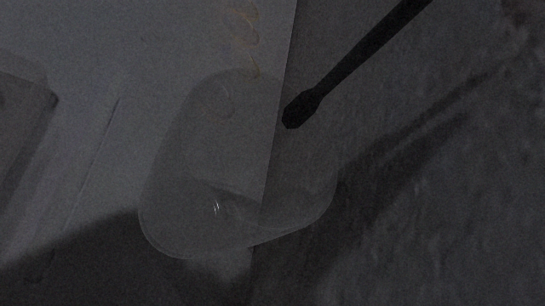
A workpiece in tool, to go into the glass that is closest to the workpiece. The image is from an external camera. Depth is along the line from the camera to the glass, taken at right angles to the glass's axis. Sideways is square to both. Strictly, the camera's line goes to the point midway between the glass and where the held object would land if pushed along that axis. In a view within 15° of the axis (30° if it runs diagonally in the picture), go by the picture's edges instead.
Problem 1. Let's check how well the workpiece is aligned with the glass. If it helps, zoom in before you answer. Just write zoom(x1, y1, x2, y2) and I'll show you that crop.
zoom(100, 0, 390, 290)
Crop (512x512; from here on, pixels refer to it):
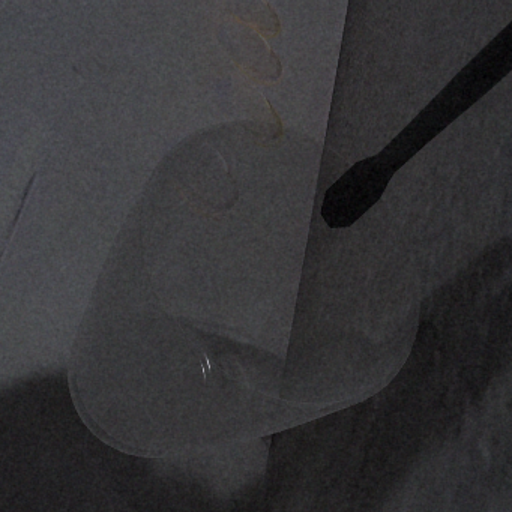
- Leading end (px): (325, 220)
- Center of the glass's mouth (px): (296, 252)
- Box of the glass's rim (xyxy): [147, 124, 416, 403]
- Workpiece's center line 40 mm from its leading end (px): (473, 82)
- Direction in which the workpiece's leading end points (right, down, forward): [-0.56, 0.49, 0.67]
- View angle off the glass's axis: 41°
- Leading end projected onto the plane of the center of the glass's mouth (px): (294, 247)
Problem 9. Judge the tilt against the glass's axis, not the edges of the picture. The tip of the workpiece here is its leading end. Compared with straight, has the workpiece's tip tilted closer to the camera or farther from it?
Closer to the camera.
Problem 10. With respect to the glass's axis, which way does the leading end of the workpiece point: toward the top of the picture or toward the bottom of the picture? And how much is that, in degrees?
Down, 1°
